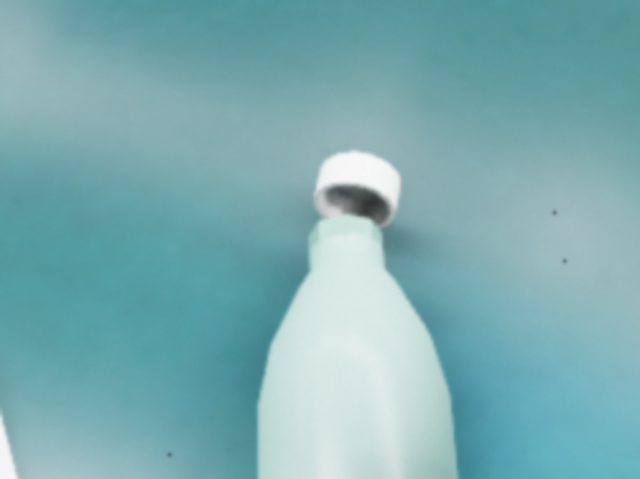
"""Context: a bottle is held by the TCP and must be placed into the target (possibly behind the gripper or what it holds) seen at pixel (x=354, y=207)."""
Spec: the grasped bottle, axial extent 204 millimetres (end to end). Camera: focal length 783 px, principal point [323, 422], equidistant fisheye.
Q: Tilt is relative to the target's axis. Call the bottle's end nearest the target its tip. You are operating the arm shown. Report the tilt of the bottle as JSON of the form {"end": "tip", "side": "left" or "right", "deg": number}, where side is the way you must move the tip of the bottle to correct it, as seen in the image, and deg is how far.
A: {"end": "tip", "side": "right", "deg": 13}

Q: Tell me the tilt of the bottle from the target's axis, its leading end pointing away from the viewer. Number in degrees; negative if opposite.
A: 2

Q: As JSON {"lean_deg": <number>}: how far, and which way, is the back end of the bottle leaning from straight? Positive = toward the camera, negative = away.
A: {"lean_deg": 2}

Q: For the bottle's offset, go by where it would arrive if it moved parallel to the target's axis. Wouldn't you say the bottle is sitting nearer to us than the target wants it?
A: Yes

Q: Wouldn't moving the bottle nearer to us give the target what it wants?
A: No

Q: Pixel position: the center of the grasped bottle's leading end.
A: [345, 234]

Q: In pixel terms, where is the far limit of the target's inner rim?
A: [350, 226]

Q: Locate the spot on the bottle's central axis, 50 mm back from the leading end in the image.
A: [352, 365]

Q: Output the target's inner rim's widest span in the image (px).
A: 71 px

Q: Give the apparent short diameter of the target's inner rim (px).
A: 40 px

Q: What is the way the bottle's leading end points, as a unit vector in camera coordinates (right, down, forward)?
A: [-0.03, -0.94, 0.34]

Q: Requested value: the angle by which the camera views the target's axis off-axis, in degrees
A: 55°

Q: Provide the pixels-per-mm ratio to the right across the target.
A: 2.7

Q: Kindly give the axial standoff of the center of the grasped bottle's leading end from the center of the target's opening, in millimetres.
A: 17.9 mm

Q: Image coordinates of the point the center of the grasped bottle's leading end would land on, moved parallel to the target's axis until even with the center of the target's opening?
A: [353, 194]

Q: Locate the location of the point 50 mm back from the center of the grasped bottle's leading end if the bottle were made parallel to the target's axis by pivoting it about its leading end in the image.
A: [317, 363]
